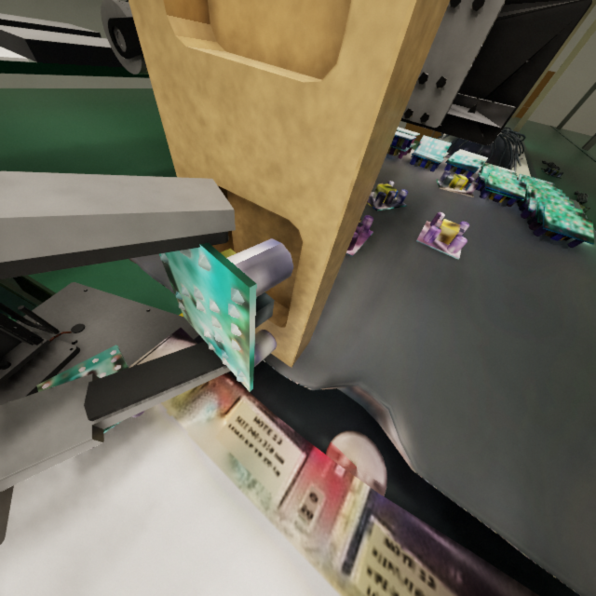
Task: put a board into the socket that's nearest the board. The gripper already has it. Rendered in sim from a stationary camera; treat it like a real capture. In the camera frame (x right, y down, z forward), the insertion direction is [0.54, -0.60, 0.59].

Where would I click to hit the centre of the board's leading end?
(248, 283)
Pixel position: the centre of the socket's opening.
(249, 267)
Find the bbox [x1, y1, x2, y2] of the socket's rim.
[197, 174, 305, 331]
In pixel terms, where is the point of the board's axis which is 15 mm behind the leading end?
(207, 305)
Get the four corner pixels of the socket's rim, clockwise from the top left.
(197, 174), (305, 228), (285, 331), (220, 288)
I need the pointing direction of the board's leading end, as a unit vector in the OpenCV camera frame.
[0.66, -0.48, 0.58]
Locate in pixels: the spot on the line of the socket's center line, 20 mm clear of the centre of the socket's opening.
(206, 300)
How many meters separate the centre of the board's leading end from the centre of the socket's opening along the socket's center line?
0.0076 m
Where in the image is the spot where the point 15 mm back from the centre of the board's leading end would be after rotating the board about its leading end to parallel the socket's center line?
(213, 311)
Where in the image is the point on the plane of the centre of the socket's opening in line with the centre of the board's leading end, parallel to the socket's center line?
(262, 271)
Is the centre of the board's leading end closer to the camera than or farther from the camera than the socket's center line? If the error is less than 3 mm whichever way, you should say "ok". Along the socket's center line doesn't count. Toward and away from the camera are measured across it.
closer
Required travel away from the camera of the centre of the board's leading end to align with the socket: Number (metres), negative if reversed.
0.0053
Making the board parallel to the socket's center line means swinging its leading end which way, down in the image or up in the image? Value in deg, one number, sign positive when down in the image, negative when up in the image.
-9
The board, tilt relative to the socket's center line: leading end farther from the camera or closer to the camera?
closer
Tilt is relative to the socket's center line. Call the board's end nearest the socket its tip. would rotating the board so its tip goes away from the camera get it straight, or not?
yes
